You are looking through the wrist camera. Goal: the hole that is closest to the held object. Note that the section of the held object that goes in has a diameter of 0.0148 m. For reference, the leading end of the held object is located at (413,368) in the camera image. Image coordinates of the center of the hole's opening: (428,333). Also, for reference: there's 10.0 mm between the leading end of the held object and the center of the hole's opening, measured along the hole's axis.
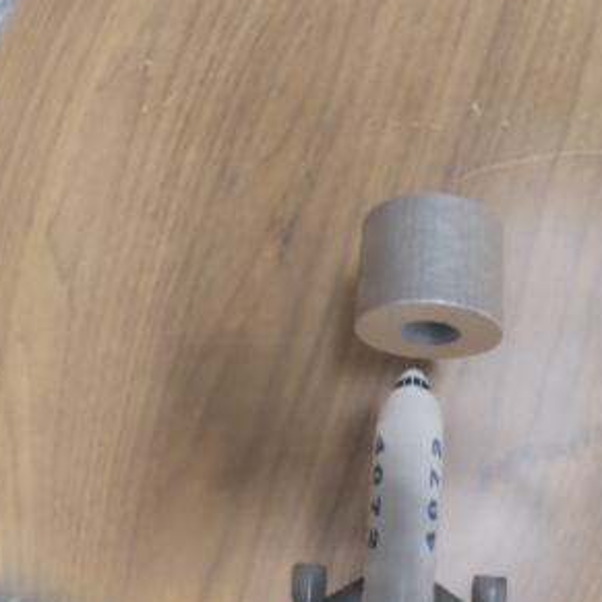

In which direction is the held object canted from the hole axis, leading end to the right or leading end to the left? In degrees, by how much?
1° right
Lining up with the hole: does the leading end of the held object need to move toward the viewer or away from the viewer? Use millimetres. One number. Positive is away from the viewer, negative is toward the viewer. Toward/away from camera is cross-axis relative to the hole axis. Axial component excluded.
1
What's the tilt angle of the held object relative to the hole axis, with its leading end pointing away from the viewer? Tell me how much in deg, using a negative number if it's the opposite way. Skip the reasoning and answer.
0
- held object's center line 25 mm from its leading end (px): (407,467)
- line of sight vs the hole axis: 67°
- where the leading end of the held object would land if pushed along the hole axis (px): (415,331)
